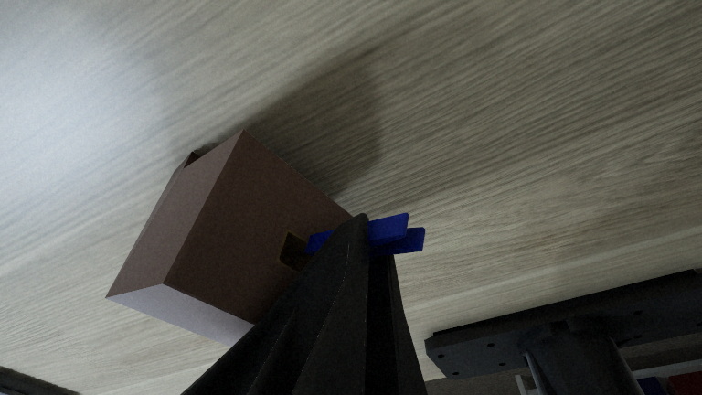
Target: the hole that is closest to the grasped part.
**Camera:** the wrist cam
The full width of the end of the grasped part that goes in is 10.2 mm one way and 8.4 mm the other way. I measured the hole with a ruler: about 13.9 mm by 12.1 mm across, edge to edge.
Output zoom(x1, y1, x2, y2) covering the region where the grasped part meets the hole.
zoom(250, 200, 410, 360)
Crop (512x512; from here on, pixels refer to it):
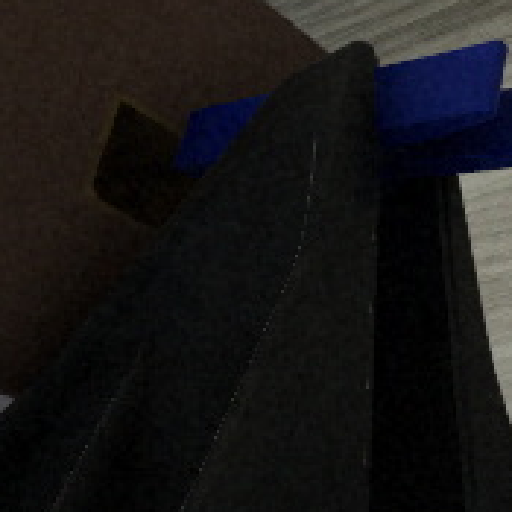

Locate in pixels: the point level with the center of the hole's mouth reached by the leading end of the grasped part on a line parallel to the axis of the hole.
(191, 161)

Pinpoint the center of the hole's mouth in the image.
(150, 172)

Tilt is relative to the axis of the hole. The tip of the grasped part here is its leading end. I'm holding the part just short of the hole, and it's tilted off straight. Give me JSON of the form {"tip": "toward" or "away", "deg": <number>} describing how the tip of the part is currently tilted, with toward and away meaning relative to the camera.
{"tip": "away", "deg": 2}

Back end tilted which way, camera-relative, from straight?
Toward the camera.

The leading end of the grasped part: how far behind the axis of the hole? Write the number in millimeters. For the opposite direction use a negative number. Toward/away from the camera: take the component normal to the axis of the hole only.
6.6

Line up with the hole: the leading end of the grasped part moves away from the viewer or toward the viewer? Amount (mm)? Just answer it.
6.6 mm toward

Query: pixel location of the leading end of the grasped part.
(207, 157)

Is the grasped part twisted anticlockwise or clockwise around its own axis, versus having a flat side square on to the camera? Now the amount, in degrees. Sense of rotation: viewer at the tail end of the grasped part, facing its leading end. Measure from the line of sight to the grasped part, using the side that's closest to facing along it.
35° clockwise

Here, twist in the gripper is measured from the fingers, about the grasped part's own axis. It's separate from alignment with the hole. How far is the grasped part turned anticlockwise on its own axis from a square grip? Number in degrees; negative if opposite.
1

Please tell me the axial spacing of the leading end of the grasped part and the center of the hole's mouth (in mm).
2.9

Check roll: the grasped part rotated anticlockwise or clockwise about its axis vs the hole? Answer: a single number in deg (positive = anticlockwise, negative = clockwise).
0

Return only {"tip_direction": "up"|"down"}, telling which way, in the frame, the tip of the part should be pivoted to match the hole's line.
{"tip_direction": "down"}

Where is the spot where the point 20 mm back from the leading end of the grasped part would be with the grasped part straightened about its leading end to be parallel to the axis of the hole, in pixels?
(333, 127)

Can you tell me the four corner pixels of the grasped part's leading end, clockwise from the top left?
(189, 110), (243, 146), (225, 204), (170, 168)

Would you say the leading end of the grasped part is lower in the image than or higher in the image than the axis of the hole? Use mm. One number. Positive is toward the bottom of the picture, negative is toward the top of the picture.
-0.1

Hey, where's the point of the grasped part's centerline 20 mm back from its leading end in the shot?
(332, 135)

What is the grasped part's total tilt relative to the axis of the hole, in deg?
3
